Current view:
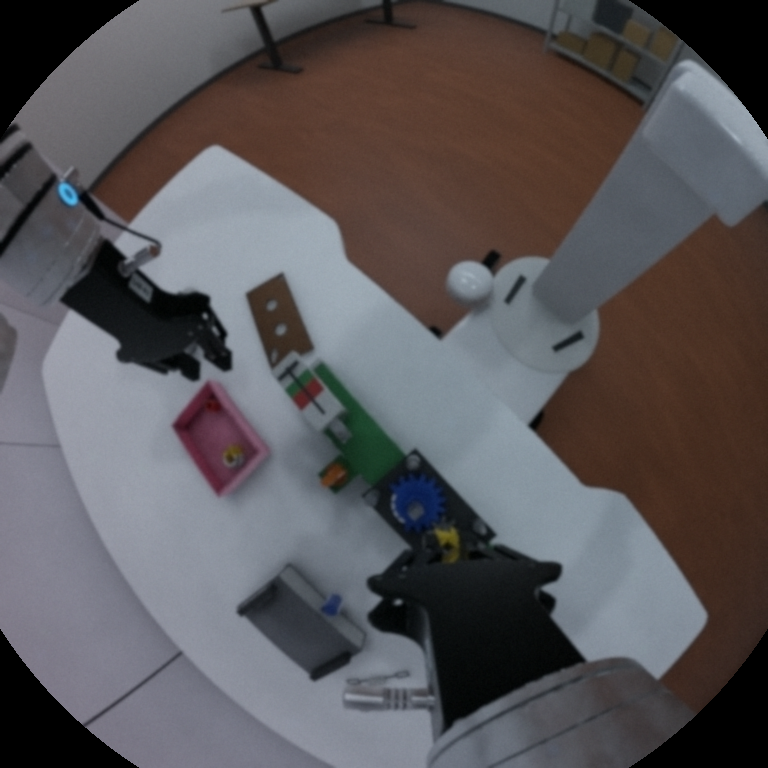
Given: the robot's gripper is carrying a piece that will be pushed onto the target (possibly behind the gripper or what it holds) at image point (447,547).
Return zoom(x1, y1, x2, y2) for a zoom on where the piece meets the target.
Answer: zoom(400, 500, 500, 600)
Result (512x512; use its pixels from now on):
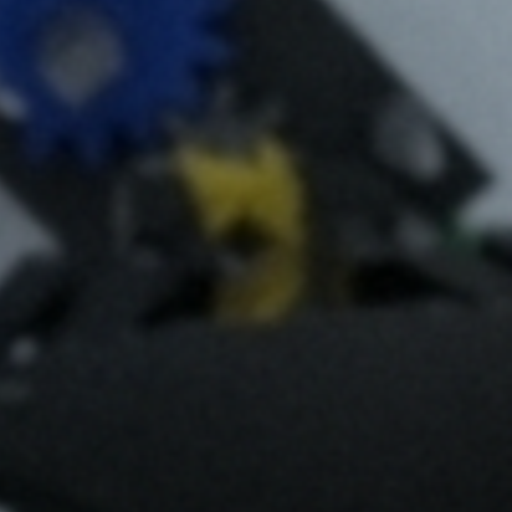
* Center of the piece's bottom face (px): [229, 241]
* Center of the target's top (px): [242, 243]
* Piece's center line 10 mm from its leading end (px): [241, 255]
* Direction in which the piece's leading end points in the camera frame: [0.04, 0.33, 0.94]
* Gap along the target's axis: 3.6 mm
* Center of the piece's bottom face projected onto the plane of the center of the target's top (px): [227, 232]
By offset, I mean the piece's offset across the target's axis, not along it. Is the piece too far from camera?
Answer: No
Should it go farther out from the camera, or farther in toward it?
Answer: Farther out from the camera, 2.2 mm.
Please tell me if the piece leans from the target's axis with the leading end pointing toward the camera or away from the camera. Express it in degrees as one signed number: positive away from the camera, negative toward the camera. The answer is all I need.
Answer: 10
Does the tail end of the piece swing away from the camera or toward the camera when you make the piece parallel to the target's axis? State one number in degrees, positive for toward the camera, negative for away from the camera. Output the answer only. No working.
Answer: -10
